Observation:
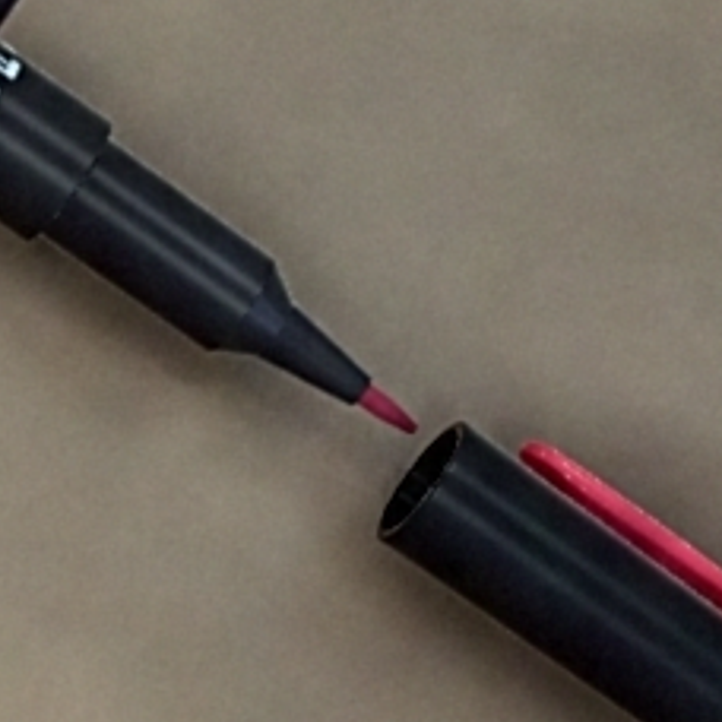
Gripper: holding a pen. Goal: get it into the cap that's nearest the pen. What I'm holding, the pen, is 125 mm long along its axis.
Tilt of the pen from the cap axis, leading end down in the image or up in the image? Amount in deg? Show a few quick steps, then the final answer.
Leading end at (417, 431)
30 mm back along its center line: (87, 195)
If it were straight, that would be at (88, 193)
The difference has a component of 2.3 px down in the image
At about 13.85 px/mm, that's 2.3 / 13.85 = 0.2 mm
Its rear end leans asin(0.2 / 30) = 0° that way
Answer: 0 degrees
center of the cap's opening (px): (419, 479)
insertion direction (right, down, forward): [0.79, 0.57, 0.21]
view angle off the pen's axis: 77 degrees
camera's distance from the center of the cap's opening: 36.6 cm
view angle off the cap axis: 77 degrees
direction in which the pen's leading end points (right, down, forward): [0.79, 0.57, 0.22]
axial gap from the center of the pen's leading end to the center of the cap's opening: 1.8 mm
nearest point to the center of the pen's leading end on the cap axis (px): (400, 465)
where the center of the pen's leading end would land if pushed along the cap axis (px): (436, 445)
